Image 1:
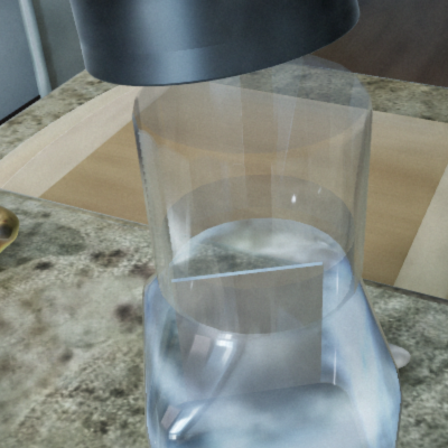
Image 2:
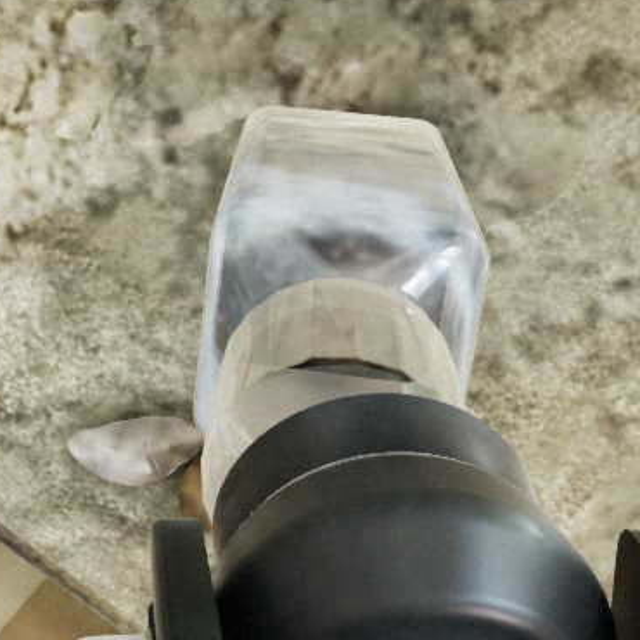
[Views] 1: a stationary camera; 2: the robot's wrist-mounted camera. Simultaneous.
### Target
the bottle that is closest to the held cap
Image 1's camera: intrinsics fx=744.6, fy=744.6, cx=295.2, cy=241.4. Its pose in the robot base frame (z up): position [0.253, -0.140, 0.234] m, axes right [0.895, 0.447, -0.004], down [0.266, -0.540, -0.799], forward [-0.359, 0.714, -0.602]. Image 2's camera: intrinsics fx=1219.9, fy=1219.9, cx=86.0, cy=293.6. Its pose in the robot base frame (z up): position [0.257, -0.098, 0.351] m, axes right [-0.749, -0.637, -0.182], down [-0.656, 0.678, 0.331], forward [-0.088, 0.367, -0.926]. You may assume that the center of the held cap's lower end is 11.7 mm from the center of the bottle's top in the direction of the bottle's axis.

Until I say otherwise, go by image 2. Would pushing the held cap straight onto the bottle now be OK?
No. Swing the held cap's rear end 7 degrees left and 9 degrees toward the camera, pivoting on its leading end. Shift the held cap 5 mm left. Then guide it straight on.

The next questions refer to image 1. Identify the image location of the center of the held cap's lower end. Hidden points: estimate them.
(222, 36)

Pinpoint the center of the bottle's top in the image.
(252, 94)

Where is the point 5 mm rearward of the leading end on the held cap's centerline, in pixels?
(216, 6)

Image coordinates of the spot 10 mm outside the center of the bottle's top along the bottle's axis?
(250, 42)

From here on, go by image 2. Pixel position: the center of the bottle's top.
(337, 488)

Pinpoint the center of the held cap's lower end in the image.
(371, 526)

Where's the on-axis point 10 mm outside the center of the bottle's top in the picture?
(337, 519)

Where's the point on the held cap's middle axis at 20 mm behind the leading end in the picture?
(394, 619)

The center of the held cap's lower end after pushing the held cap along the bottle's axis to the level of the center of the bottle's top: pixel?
(368, 489)

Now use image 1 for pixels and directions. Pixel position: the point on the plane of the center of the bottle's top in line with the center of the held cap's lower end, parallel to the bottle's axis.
(226, 97)

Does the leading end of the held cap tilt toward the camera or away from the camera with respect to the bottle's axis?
Toward

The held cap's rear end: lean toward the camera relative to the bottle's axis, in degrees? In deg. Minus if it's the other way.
-7
